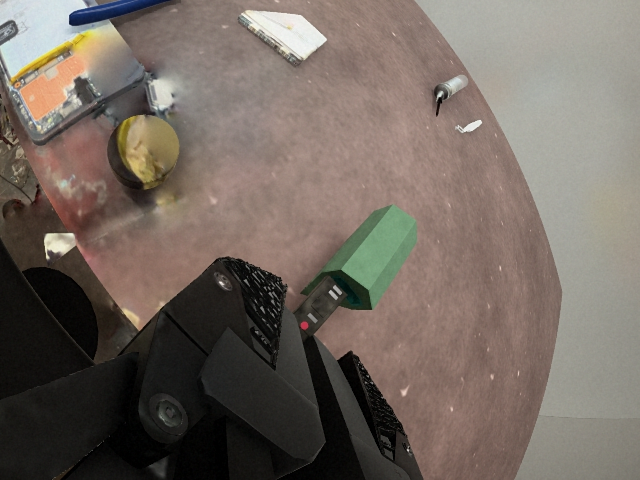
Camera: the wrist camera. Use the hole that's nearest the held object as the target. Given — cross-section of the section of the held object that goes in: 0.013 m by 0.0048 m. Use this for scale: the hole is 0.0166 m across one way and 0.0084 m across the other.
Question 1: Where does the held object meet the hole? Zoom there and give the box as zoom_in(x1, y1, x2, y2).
zoom_in(270, 220, 400, 350)
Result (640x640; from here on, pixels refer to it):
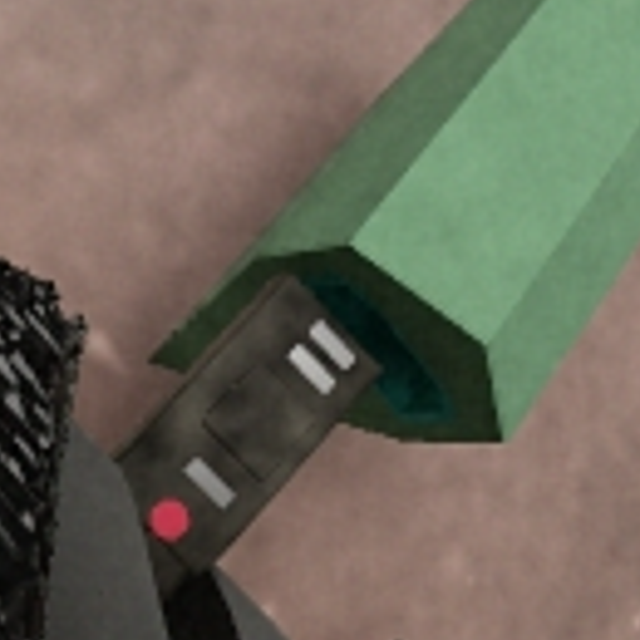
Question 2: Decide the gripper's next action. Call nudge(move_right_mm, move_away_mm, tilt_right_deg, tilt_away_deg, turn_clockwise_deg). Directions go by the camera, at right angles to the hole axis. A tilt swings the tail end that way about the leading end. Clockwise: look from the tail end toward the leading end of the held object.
nudge(5.2, 1.9, 3, -7, 9)
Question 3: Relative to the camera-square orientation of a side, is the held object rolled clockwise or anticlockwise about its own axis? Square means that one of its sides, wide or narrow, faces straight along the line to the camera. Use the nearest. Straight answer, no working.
clockwise
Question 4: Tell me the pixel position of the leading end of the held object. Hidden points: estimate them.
(330, 322)
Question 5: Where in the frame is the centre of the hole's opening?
(378, 351)
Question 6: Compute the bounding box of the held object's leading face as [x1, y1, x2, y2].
[277, 270, 383, 371]
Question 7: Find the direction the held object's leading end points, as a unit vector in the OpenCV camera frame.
[0.64, -0.65, 0.41]
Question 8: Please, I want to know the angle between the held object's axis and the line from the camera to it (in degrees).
70
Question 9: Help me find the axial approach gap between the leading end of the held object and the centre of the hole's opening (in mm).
1.7
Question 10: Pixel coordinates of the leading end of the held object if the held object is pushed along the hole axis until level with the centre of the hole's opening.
(340, 309)
